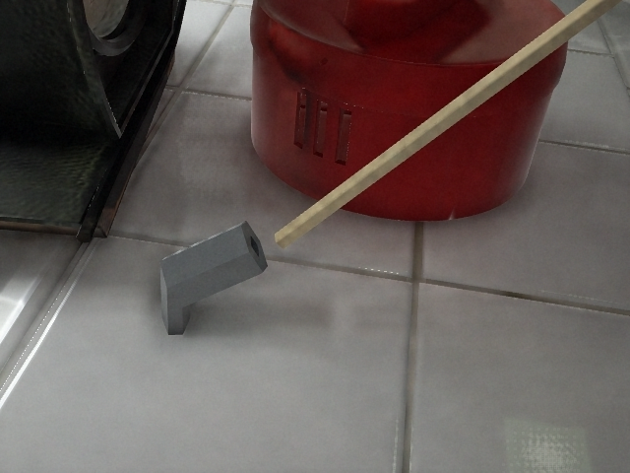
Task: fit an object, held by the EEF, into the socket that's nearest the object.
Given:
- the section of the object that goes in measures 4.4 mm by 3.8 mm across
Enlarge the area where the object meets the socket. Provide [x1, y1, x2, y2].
[190, 170, 340, 320]
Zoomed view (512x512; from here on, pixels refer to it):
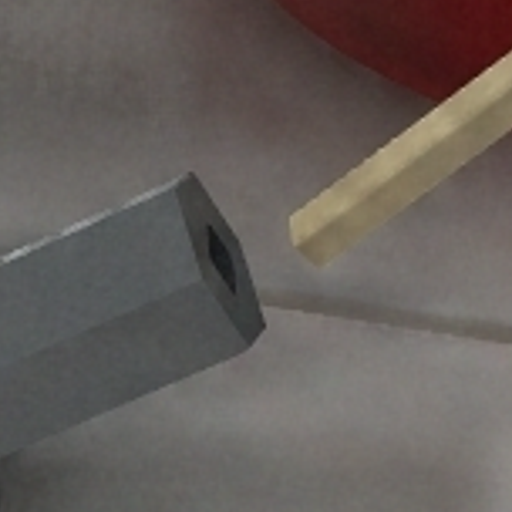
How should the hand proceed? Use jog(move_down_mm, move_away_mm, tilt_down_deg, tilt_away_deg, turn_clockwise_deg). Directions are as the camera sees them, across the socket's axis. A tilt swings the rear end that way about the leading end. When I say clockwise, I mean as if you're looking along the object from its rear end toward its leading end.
jog(-1.6, -1.2, 12, 9, 0)
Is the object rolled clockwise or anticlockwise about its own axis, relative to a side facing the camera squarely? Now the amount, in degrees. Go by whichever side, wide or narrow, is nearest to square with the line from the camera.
Can't tell exactly from this view: probably between 21° anticlockwise and 51° anticlockwise. I'd look again from closer, or from another side.
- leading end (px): (305, 242)
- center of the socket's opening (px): (221, 259)
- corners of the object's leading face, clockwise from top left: (289, 214), (318, 239), (322, 271), (292, 246)
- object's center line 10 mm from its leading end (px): (396, 175)
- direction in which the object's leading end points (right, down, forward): [-0.76, 0.56, 0.32]
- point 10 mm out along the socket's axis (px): (328, 212)
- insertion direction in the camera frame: [-0.90, 0.39, 0.17]
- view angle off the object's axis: 69°
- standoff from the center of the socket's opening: 7 mm
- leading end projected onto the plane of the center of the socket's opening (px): (232, 275)
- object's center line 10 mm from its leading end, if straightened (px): (413, 195)
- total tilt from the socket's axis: 15°
